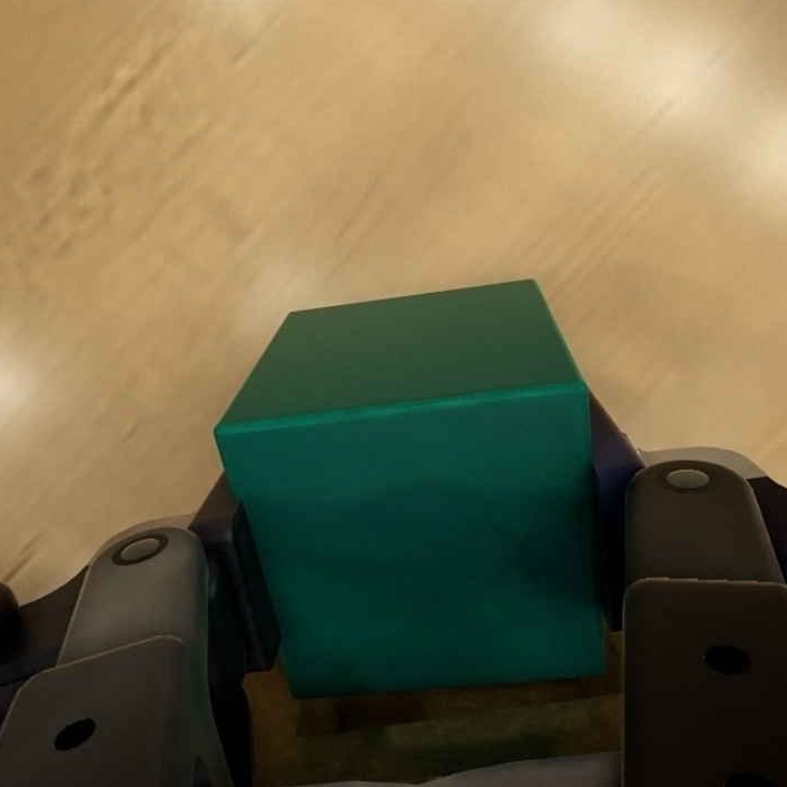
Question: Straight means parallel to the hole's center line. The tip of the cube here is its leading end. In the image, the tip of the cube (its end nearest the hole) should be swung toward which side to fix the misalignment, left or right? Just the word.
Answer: left

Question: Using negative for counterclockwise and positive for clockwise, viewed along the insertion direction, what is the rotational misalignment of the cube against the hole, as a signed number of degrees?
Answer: +6°

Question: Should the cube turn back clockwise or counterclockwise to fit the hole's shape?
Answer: counterclockwise

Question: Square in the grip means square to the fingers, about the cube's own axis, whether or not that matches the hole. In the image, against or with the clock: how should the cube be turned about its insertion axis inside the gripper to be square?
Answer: against the clock

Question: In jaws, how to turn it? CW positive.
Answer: -2°

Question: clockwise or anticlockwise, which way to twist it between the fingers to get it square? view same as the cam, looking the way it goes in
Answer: anticlockwise

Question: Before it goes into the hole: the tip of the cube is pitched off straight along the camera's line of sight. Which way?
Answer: Away from the lens

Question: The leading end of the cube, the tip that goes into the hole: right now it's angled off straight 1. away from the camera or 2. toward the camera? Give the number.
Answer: 1

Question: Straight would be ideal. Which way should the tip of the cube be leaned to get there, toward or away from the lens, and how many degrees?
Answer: Toward the lens, 6°

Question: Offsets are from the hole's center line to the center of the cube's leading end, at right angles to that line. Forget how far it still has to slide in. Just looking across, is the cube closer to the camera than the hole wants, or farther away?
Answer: farther away
